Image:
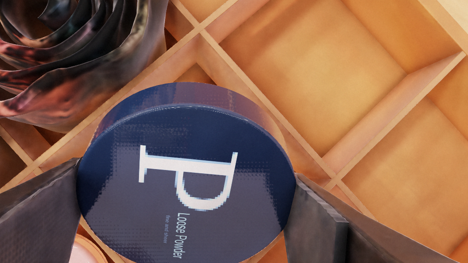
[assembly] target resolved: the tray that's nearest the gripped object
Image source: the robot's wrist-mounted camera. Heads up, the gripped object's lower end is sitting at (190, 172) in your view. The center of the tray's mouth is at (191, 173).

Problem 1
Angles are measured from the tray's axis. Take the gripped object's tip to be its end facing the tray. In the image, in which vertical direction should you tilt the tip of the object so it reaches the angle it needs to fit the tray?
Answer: Down
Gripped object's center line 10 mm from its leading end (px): (189, 192)
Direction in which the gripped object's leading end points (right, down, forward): [-0.05, -0.52, 0.85]
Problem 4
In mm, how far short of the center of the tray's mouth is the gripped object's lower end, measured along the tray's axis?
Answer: Unclear when looking along the axis: about 21 to 37 mm. A look from the side would help.
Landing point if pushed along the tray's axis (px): (189, 172)
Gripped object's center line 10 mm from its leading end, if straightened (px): (190, 171)
